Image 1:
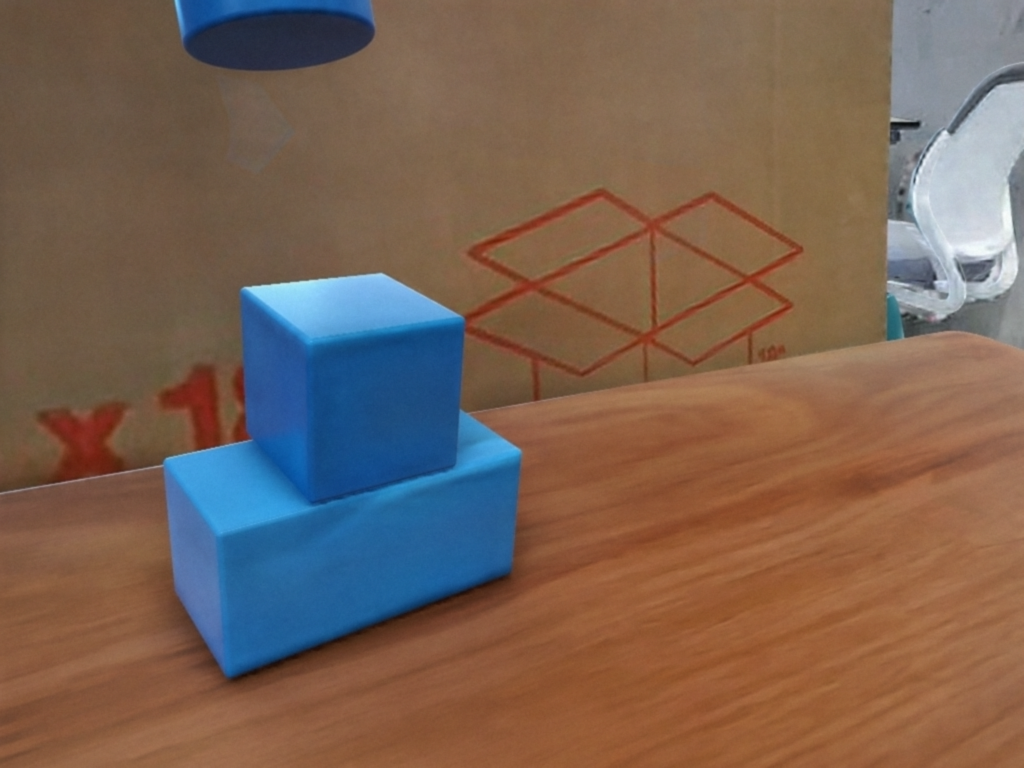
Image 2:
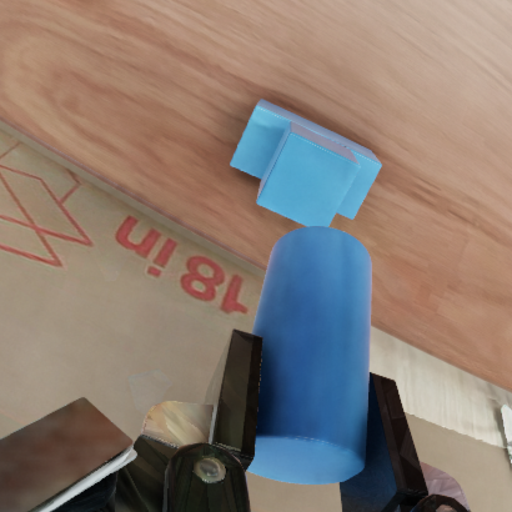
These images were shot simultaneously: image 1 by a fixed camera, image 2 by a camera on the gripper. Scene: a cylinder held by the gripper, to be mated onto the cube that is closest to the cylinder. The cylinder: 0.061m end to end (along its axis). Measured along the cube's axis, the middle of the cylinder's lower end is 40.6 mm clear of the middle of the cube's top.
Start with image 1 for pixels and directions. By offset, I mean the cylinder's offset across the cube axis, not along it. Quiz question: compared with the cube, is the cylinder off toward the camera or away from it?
Away from it
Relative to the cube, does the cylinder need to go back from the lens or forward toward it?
Forward toward the lens, 5.9 mm.
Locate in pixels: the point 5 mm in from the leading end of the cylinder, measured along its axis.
[277, 12]
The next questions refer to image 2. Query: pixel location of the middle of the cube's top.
[308, 185]
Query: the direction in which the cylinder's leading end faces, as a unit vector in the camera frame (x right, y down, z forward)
[0.12, -0.64, 0.76]
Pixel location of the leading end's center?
[320, 263]
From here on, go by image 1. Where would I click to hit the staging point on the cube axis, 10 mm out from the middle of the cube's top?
[351, 245]
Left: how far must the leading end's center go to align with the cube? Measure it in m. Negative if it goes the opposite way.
-0.0107
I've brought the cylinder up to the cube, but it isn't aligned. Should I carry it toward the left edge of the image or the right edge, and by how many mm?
The right edge, 10.7 mm
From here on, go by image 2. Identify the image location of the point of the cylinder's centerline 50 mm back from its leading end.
[299, 419]
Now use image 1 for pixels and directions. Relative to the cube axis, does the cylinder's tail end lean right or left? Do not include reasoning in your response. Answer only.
left
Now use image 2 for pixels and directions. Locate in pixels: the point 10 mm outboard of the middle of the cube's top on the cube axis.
[309, 193]
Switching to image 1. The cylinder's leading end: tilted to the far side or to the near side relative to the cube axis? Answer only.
near side
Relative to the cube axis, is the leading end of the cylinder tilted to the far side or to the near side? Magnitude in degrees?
near side, 18.7 degrees
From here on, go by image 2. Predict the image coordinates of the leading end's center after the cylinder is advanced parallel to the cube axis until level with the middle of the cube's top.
[314, 216]
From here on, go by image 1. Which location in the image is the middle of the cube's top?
[350, 301]
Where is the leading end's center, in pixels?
[282, 44]
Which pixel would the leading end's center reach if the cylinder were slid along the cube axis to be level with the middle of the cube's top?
[287, 290]
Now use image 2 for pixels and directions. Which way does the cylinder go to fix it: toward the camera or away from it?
Toward the camera, 12.2 mm.
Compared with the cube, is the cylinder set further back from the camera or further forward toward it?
Further back
